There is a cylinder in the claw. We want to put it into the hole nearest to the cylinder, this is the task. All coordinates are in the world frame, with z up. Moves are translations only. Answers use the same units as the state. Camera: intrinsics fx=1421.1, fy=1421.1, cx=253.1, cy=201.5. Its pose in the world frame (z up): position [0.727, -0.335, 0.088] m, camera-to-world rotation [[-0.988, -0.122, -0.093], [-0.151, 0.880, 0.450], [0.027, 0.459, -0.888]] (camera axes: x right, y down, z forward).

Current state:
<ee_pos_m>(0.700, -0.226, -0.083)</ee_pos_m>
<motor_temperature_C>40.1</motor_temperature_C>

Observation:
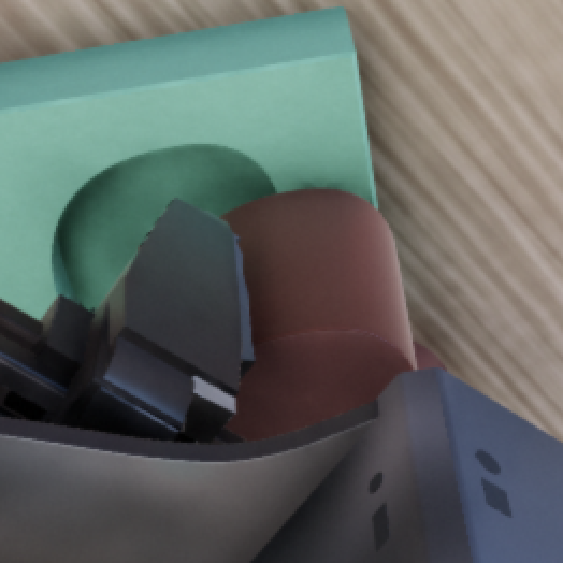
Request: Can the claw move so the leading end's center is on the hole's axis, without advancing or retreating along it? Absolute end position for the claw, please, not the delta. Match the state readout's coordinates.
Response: (0.718, -0.229, -0.083)
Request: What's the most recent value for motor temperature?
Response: 40.1 C
